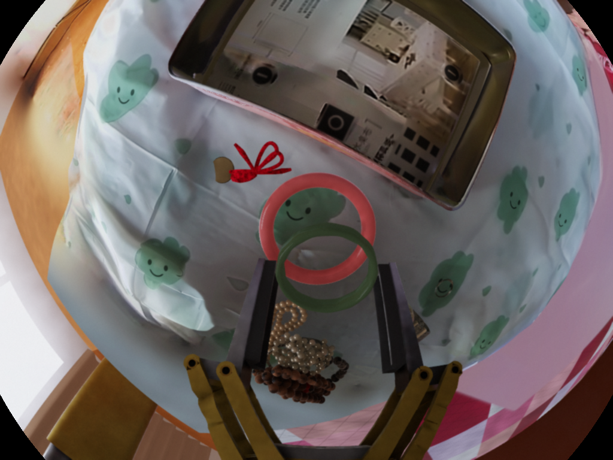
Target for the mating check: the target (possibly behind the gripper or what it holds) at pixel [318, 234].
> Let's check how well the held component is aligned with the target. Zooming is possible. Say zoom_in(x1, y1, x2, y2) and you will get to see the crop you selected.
zoom_in(190, 90, 460, 360)
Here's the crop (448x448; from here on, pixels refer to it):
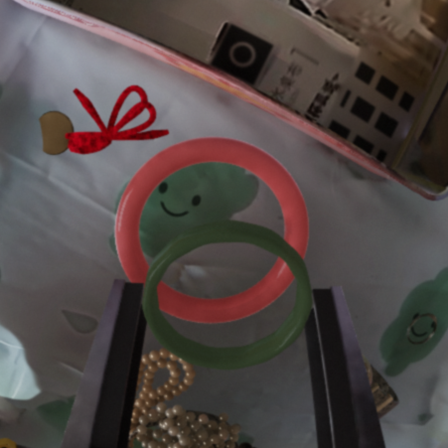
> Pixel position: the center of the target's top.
[213, 240]
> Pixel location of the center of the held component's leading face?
[227, 293]
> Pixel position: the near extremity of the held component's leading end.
[215, 219]
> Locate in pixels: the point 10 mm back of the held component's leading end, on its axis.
[227, 306]
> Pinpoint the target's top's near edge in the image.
[197, 142]
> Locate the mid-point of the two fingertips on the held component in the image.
[227, 288]
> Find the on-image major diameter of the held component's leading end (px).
159 px
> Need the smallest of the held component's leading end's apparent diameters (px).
133 px
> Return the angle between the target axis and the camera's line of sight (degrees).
19°
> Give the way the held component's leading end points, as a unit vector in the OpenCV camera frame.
[0.04, -0.42, 0.91]
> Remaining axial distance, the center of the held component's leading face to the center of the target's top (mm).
7 mm
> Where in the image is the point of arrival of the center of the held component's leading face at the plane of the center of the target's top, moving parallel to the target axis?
[225, 285]
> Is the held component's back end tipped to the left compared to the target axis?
Yes
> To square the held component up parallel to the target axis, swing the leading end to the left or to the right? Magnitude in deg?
Left, 3°
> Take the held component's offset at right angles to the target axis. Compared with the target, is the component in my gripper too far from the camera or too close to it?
It's too far from the camera.
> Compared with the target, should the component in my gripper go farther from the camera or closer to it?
It should go closer to the camera.
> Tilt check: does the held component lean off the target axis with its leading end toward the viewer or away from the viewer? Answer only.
Toward
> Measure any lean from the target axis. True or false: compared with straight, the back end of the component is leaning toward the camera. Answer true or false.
false
